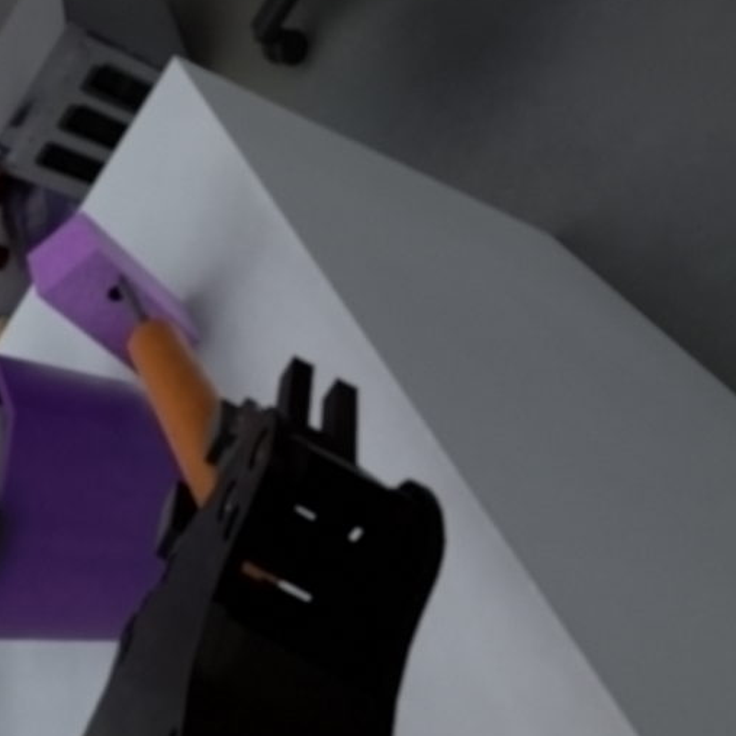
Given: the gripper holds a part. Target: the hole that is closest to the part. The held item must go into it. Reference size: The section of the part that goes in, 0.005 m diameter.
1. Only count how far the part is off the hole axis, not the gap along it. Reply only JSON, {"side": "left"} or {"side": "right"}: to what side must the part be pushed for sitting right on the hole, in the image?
{"side": "left"}
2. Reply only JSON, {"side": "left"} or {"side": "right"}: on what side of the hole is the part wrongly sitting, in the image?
{"side": "right"}
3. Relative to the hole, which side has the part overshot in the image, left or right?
Right
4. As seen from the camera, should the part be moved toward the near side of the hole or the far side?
far
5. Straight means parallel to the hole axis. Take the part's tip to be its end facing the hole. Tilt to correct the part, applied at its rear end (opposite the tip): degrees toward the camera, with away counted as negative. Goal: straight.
-11°
